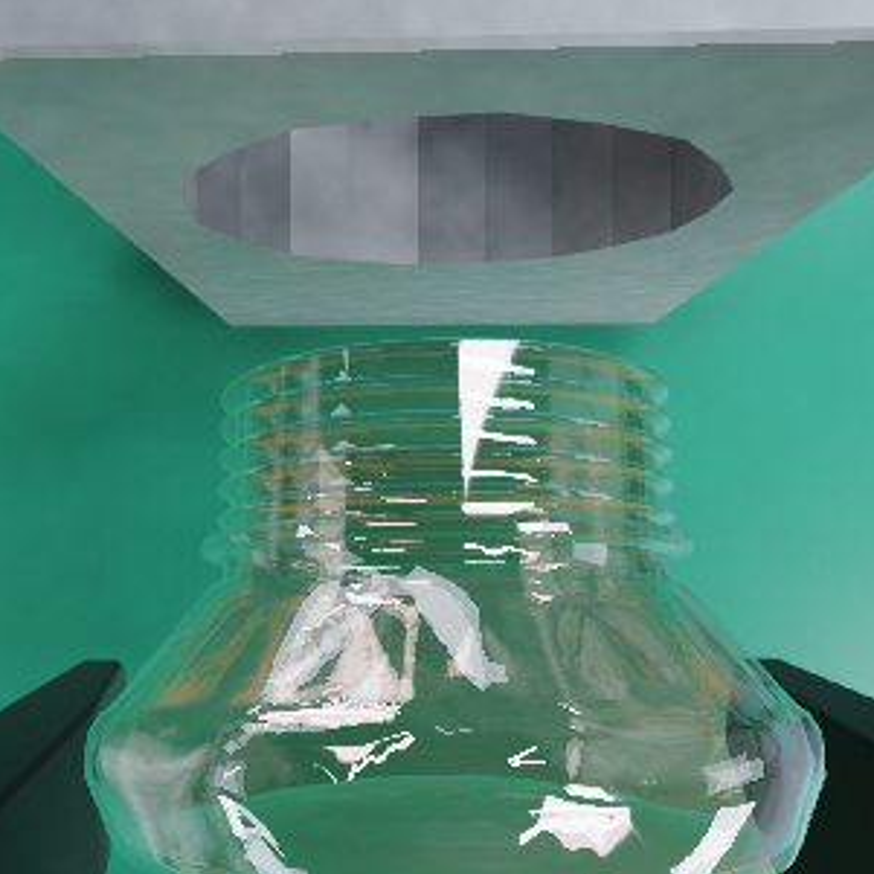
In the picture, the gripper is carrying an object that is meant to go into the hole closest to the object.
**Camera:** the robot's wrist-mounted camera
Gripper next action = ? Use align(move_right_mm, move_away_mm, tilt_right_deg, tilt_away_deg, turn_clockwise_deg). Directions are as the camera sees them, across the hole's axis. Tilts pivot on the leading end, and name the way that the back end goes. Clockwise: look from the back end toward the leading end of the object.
align(0.8, 3.9, -1, 10, 0)
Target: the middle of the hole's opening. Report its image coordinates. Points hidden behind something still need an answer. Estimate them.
(449, 208)
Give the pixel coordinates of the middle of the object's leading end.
(441, 399)
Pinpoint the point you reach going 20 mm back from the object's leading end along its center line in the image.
(444, 599)
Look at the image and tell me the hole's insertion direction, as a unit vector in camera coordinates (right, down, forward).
[0.00, -1.00, 0.03]
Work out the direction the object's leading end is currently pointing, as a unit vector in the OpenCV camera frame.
[0.00, -0.98, 0.20]
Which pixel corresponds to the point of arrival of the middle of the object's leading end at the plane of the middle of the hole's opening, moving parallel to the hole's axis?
(441, 197)
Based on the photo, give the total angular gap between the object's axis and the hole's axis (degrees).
10°
